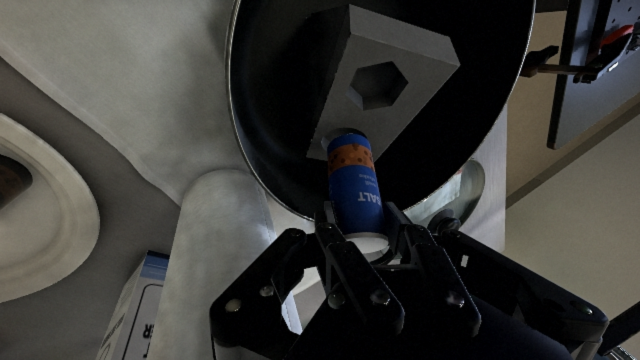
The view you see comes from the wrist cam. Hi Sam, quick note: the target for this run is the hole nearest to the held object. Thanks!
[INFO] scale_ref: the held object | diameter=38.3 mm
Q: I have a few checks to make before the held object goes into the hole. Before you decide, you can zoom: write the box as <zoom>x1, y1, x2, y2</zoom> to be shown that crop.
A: <zoom>230, 80, 440, 290</zoom>
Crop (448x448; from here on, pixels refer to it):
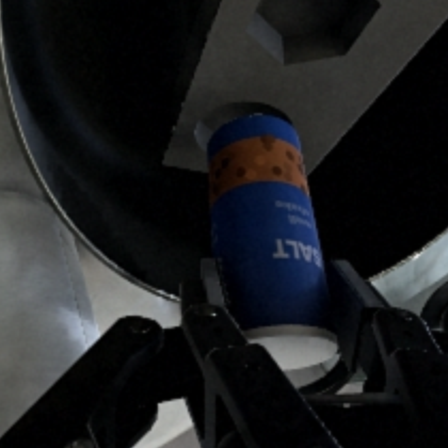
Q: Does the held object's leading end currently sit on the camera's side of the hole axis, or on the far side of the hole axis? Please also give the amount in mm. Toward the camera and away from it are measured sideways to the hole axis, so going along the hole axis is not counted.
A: Camera's side, 9.3 mm
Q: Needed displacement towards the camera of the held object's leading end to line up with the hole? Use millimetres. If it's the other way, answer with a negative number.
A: -9.3
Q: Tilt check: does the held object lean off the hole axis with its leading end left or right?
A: Left
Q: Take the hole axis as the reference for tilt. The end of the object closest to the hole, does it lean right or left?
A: It leans left.
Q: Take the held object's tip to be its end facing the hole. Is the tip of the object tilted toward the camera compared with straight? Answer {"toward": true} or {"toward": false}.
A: {"toward": false}
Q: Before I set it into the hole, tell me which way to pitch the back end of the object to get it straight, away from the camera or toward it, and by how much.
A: Away from the camera by 5°
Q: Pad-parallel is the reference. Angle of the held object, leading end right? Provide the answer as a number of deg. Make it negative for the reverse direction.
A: -1
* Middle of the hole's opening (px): (243, 134)
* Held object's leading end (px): (252, 146)
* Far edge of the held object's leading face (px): (252, 174)
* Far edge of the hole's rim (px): (244, 162)
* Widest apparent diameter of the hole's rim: 98 px
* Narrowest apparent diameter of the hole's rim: 60 px
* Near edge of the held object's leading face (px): (251, 113)
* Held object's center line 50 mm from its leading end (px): (264, 249)
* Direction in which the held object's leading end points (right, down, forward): [-0.02, -0.83, 0.55]
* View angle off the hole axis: 52°
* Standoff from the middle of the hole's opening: 13.4 mm
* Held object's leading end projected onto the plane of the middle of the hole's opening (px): (251, 121)
